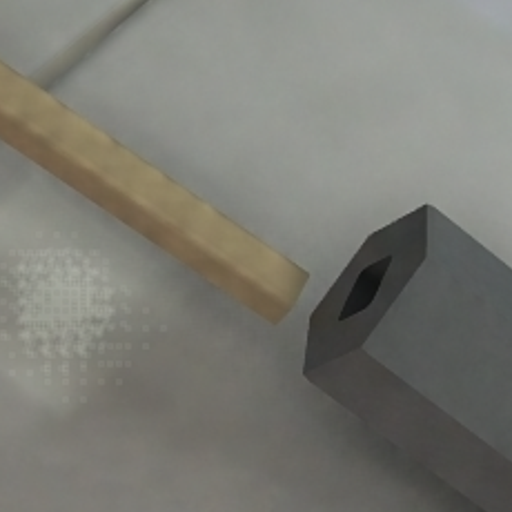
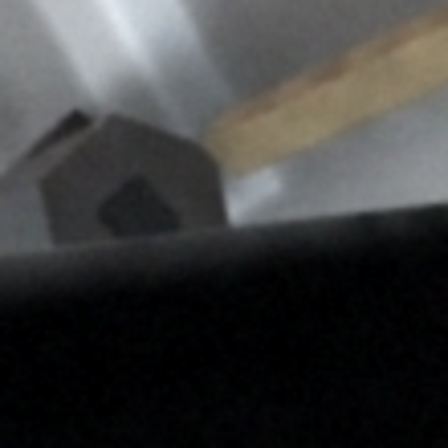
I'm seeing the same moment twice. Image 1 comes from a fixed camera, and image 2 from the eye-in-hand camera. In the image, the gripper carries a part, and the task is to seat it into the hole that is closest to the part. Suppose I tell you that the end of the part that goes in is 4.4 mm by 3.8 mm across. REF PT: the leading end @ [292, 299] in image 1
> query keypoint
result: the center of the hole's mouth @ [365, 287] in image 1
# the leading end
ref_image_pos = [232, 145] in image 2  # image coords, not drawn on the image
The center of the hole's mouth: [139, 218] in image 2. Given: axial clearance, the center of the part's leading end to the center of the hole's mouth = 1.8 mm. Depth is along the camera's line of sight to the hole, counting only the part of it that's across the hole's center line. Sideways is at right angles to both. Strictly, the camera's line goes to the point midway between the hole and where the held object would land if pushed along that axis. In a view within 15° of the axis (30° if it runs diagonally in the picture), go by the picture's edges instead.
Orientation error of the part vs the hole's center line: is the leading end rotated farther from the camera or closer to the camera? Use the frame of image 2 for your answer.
closer

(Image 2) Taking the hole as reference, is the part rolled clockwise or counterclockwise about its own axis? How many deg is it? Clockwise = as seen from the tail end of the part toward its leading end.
9 degrees counterclockwise

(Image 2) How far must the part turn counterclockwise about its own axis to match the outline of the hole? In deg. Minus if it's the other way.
-9

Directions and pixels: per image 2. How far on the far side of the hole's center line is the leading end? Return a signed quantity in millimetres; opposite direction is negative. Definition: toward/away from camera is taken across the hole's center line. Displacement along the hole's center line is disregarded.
+9

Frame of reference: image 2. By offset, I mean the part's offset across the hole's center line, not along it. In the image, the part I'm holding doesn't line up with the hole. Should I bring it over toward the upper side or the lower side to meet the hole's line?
lower

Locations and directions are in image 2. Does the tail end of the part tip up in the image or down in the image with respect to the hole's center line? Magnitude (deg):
0 degrees
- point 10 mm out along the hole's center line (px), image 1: [268, 213]
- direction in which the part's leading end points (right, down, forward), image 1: [0.81, 0.57, 0.13]
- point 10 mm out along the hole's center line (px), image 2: [184, 199]
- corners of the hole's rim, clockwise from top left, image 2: [93, 211], [138, 170], [185, 224], [141, 266]
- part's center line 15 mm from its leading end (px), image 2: [331, 99]
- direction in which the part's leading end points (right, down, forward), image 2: [-0.57, 0.25, 0.78]
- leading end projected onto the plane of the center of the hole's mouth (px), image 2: [224, 149]
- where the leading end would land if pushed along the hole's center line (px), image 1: [308, 311]

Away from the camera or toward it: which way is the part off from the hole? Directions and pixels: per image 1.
away
